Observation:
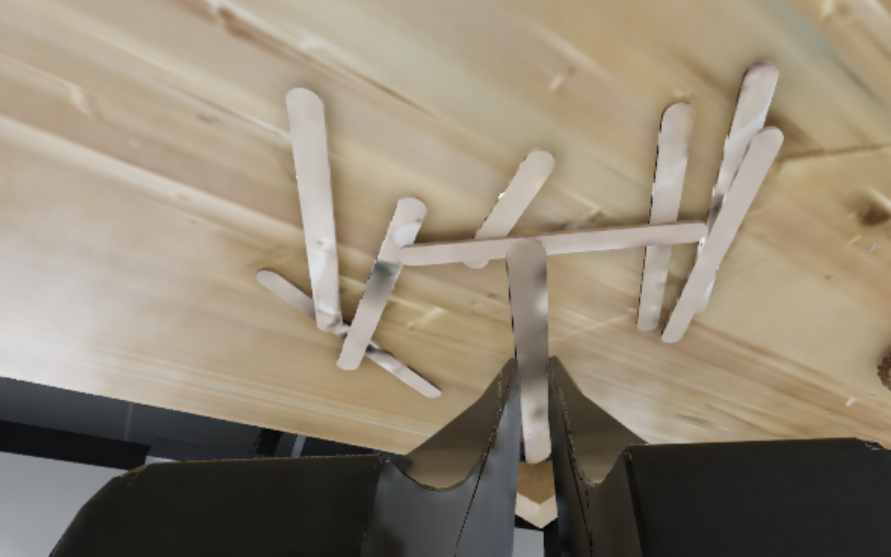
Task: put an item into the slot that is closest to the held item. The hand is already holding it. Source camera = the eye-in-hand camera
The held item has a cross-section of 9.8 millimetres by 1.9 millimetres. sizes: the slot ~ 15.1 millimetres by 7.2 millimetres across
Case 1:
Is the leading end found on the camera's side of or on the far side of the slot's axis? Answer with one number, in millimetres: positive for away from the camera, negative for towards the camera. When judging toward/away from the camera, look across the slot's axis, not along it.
-7
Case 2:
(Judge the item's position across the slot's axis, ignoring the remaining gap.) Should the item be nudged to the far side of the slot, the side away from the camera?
Yes
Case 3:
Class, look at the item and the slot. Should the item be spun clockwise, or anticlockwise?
clockwise
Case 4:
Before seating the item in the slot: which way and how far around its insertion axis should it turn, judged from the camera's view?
clockwise 19°
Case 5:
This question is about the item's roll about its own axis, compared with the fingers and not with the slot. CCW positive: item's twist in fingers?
+19°
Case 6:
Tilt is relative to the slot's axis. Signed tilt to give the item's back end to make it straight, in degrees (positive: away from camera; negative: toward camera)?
-3°
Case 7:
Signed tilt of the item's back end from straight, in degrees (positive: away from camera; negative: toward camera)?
+3°
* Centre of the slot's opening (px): [538, 451]
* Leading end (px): [538, 460]
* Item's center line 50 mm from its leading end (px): [534, 391]
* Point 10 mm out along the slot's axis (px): [537, 441]
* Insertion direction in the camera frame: [0.00, 0.69, 0.72]
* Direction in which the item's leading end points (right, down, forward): [0.00, 0.73, 0.69]
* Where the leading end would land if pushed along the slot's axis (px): [538, 468]
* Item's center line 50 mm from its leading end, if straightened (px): [535, 398]
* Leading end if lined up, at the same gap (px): [537, 442]
